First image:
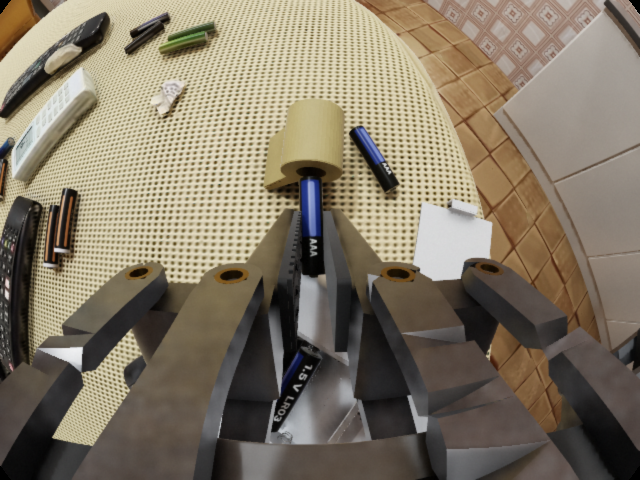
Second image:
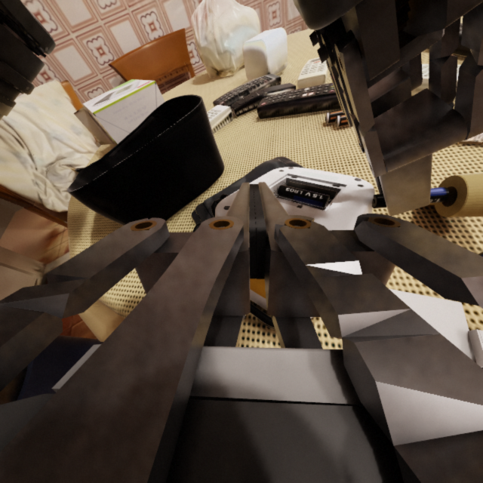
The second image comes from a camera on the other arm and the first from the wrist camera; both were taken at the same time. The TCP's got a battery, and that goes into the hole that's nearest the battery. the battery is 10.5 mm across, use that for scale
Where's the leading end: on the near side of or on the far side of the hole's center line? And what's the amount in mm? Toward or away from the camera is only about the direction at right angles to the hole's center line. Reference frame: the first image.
near side, 2.4 mm
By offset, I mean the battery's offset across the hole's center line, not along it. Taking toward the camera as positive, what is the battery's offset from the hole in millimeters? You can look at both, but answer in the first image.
2.4 mm
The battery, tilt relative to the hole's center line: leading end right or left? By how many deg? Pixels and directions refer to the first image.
left, 6°
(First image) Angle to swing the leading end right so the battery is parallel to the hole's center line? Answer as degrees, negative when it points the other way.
6
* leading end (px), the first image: [310, 179]
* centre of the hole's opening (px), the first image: [311, 172]
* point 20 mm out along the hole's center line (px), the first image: [308, 214]
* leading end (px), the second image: [443, 194]
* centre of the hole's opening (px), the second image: [448, 196]
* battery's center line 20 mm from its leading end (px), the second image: [410, 197]
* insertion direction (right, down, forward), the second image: [0.95, 0.01, -0.31]
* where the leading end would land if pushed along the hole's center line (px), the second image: [451, 194]
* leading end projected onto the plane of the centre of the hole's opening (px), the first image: [311, 170]
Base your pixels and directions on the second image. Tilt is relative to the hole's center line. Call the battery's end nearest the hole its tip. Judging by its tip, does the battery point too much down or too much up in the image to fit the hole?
up
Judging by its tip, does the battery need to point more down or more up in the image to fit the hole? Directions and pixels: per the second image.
down
